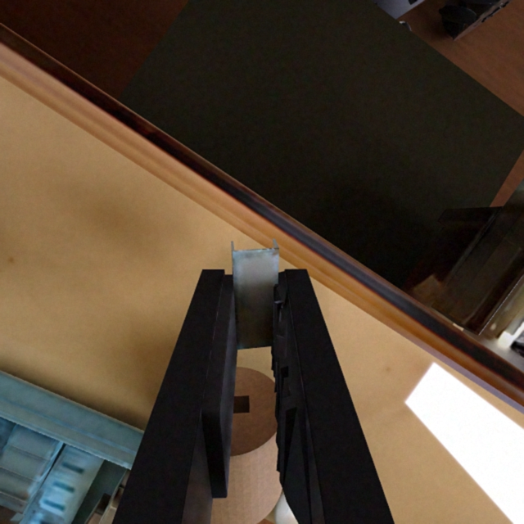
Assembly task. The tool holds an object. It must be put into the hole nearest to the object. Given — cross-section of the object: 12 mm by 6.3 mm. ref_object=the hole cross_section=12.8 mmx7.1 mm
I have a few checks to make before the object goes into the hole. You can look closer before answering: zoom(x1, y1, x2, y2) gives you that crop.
zoom(100, 150, 400, 450)
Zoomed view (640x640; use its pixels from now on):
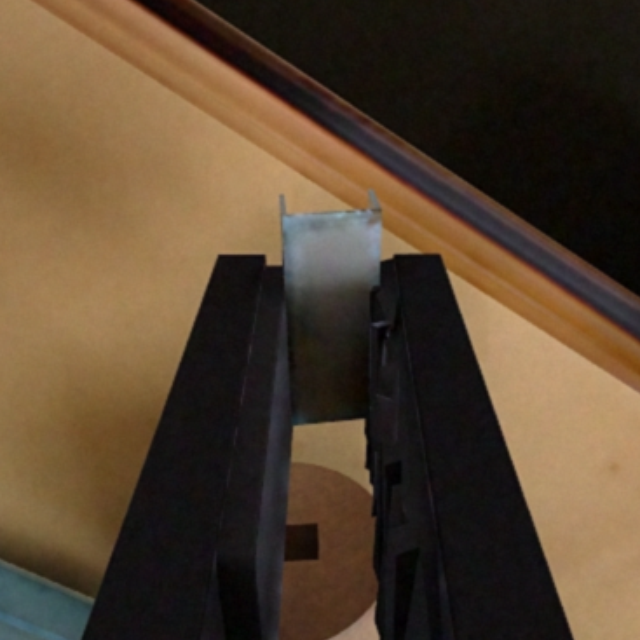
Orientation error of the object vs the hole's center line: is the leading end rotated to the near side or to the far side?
far side
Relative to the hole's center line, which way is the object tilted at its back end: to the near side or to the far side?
near side
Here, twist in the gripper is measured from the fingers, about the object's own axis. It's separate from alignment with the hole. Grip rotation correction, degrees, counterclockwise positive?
-7°
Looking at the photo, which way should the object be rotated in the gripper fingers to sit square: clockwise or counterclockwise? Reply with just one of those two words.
clockwise
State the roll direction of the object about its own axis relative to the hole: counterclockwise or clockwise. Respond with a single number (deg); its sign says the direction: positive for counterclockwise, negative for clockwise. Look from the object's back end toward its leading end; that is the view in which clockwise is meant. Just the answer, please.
4
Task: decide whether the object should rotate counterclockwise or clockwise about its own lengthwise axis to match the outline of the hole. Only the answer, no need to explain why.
clockwise
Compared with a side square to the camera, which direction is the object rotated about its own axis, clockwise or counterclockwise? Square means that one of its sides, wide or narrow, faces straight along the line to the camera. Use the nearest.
counterclockwise
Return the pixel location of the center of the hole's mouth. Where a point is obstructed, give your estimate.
(278, 543)
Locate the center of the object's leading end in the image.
(331, 406)
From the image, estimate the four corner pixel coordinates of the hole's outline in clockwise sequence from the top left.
(238, 527), (317, 523), (319, 559), (235, 564)
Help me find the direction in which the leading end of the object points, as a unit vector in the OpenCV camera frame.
[0.00, 0.88, 0.48]
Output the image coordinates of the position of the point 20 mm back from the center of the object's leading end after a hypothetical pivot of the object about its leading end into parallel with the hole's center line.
(329, 285)
